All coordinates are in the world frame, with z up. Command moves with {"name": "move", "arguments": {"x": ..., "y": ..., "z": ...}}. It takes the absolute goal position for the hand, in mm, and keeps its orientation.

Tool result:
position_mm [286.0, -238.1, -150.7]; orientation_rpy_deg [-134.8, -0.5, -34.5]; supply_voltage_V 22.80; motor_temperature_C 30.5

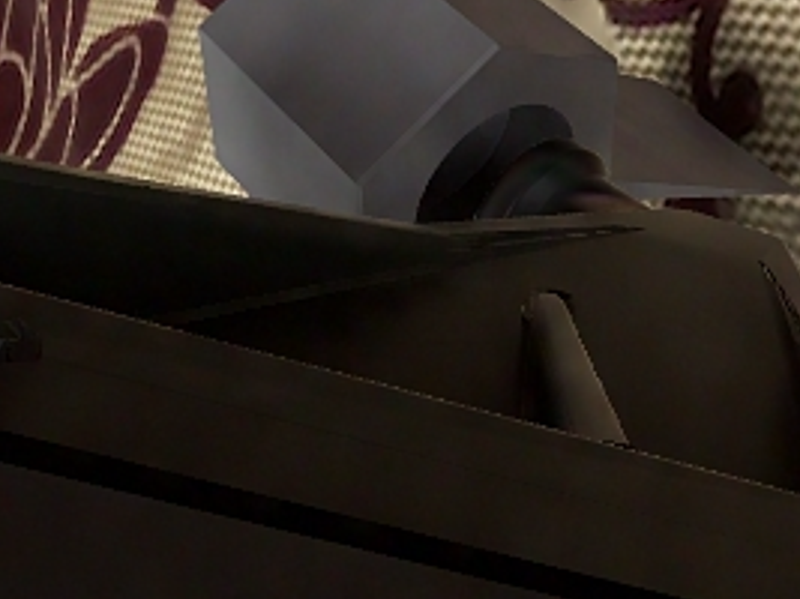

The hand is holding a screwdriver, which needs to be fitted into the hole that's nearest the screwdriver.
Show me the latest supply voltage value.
22.80 V

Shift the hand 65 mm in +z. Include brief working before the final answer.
Now at [286.0, -238.1, -150.7]
Move by [0.0, 0.0, 65.0]
x: 286.0 + 0.0 = 286.0
y: -238.1 + 0.0 = -238.1
z: -150.7 + 65.0 = -85.7
Answer: {"name": "move", "arguments": {"x": 286.0, "y": -238.1, "z": -85.7}}
